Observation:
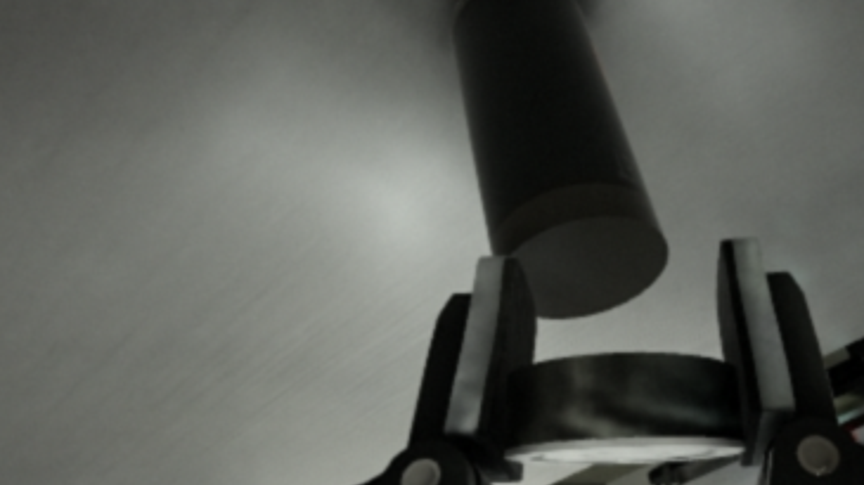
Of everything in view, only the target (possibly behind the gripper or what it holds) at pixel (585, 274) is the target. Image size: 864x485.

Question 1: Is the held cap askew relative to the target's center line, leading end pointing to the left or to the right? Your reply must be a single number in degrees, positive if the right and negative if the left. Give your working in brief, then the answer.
Leading end at (623, 380)
10 mm back along its center line: (625, 438)
If it were straight, that would be at (639, 434)
The difference has a component of 14.6 px to the left
At about 5.94 px/mm, that's 14.6 / 5.94 = 2.5 mm
Its back end leans asin(2.5 / 10) = 14° that way, so its leading end points to the right
Answer: 14
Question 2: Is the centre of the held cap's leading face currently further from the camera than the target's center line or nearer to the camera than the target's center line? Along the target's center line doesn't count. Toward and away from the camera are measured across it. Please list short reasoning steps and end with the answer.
Leading end at (623, 380), target at (585, 274)
Gap along the axis ≈ 35.3 mm
Pushed straight on, it lands at (578, 224)
Its miss has a component of 49.2 px nearer to the camera
Scale that way ≈ 2.66 px/mm
Offset = 49.2 / 2.66 = 18.5 mm
Answer: Nearer
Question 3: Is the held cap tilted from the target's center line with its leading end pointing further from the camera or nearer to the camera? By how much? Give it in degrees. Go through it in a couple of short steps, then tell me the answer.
If it were straight, the held cap would be seen about 69° from end-on
It's seen about 79° from end-on
Its back end leans 79 - 69 = 10° further from the camera, so its leading end points nearer to the camera
Answer: 10° nearer
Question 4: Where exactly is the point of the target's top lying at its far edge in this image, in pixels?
(597, 314)
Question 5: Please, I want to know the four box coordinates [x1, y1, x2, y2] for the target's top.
[498, 217, 668, 319]
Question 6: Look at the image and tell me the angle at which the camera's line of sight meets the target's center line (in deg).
57
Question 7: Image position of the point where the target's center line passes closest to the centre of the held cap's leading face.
(625, 414)
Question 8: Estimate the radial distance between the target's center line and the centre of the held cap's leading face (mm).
18.5
